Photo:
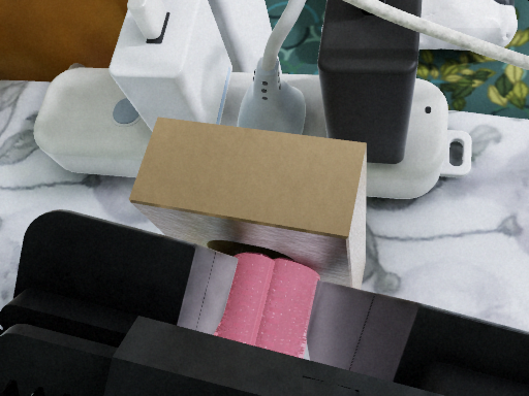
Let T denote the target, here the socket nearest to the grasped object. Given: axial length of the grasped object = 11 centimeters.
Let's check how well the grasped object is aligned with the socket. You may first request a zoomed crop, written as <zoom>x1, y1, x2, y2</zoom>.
<zoom>180, 156, 420, 396</zoom>
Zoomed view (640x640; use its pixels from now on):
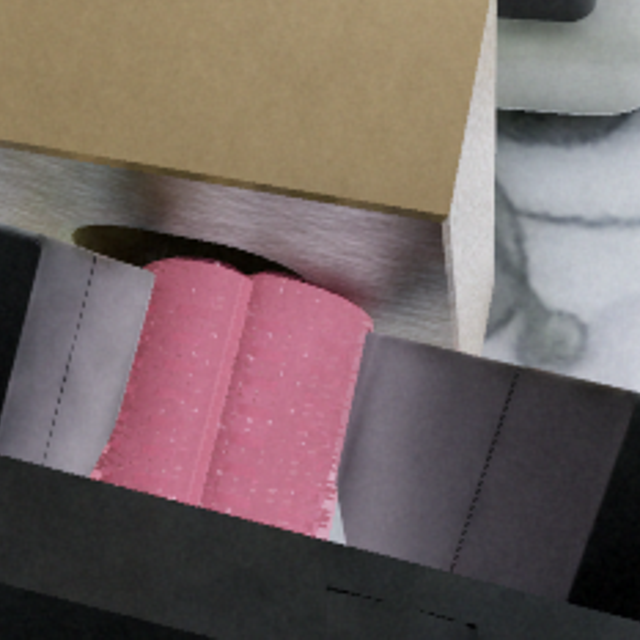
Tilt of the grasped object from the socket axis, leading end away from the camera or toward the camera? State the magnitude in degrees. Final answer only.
1° away
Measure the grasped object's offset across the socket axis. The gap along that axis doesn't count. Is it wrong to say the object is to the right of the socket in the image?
No
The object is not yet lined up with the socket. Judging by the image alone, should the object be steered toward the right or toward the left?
Toward the left
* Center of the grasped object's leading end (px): (259, 292)
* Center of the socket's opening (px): (194, 268)
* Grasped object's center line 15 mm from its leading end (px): (228, 418)
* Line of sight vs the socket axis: 76°
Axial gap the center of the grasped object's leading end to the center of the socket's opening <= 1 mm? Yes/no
Yes
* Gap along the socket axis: 0.5 mm
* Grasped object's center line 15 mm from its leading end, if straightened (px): (229, 419)
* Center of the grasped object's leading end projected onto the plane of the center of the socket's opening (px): (260, 288)
